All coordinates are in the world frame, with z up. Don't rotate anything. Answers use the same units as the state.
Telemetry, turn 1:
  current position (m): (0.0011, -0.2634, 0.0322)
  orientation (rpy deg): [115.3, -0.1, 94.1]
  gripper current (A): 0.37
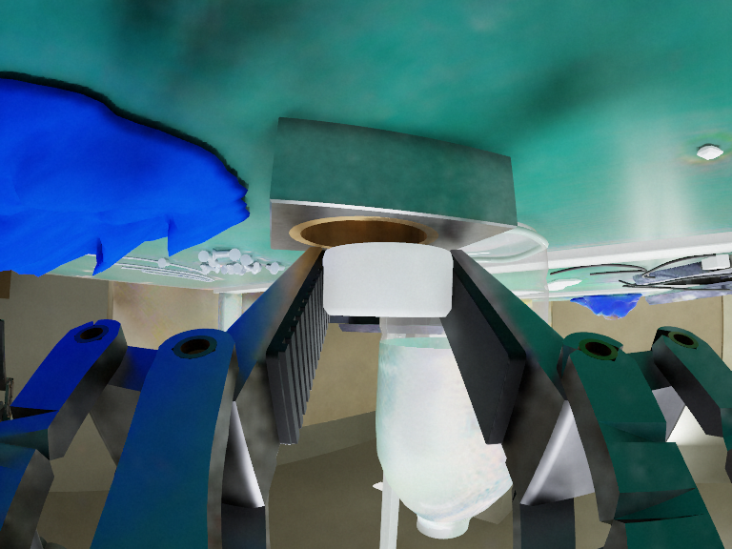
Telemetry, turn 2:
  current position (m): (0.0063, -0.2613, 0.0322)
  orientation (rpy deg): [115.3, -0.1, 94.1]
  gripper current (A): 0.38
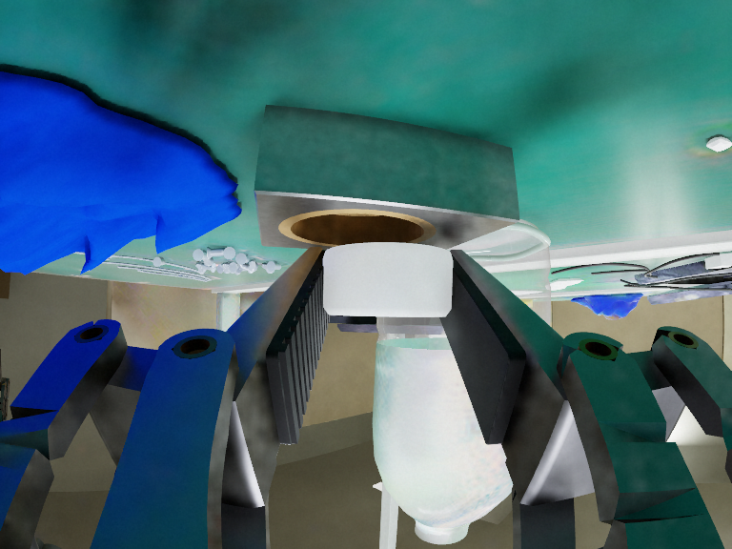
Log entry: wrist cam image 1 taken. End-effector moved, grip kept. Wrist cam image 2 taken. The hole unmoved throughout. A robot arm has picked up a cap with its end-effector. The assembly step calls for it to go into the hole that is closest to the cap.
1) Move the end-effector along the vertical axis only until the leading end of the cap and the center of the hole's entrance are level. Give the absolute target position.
(0.0063, -0.2613, 0.0265)
